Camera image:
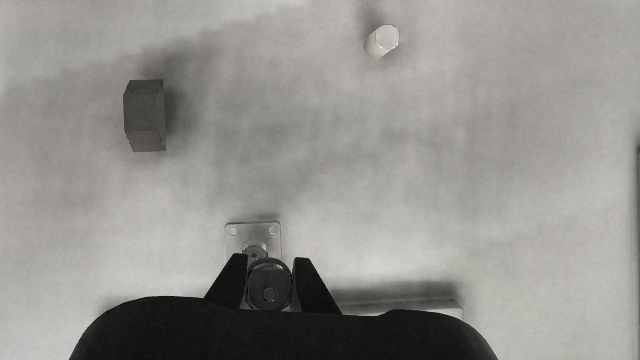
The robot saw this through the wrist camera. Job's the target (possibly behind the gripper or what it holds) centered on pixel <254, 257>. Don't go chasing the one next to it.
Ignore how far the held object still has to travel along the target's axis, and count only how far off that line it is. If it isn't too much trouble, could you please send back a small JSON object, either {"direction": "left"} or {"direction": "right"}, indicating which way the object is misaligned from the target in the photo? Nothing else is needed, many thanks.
{"direction": "right"}
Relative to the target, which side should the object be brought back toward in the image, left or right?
Left
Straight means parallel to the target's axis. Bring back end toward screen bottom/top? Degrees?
Toward screen bottom, 2°
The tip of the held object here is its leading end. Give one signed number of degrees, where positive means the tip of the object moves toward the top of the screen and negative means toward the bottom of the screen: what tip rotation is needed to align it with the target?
2
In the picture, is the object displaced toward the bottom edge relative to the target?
Yes
